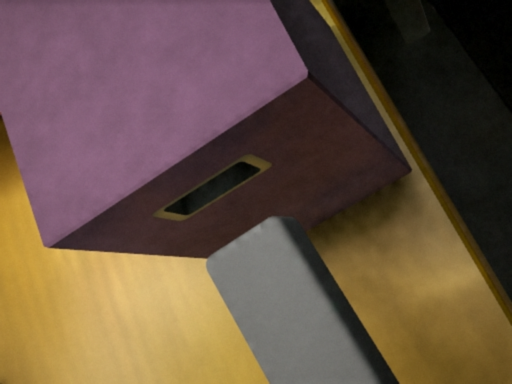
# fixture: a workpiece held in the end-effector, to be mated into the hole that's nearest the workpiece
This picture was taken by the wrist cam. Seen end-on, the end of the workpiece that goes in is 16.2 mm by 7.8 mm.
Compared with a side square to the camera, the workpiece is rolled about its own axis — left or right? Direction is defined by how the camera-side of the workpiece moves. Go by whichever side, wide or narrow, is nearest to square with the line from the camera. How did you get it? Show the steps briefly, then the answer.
Across its leading end, its midline runs from (212, 260) to (279, 209)
Square to the camera, that would run from (205, 258) to (284, 212)
So it's rolled about 25° left
So: left
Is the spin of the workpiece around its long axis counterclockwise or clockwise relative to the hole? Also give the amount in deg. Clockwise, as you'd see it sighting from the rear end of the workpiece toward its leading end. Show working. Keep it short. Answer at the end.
Across its leading end, its midline runs from (212, 260) to (279, 209)
Matched to the hole, that would run from (210, 260) to (281, 209)
So it's rolled about 5° counterclockwise
So: 5° counterclockwise
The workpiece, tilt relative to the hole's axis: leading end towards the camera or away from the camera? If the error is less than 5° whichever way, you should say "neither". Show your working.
If it were straight, the workpiece would be seen about 75° from end-on
It's seen about 75° from end-on
Its rear end leans 75 - 75 = 0°
So: neither
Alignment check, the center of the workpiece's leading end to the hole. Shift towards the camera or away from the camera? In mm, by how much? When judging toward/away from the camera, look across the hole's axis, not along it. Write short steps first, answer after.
Leading end at (245, 235), hole at (212, 189)
Gap along the axis ≈ 10.4 mm
Pushed straight in, it lands at (221, 182)
Its miss has a component of 3.6 px towards the camera
Scale that way ≈ 2.02 px/mm
Offset = 3.6 / 2.02 = 1.8 mm
So: 1.8 mm away
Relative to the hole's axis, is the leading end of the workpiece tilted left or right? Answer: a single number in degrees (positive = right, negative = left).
-6
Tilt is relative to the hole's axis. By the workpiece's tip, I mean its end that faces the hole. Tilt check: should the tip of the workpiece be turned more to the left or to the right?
right
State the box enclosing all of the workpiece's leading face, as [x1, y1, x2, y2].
[199, 208, 289, 261]
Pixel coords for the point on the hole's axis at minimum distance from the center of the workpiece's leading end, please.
(235, 242)
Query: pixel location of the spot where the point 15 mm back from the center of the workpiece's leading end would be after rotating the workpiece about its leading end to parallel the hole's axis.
(282, 318)
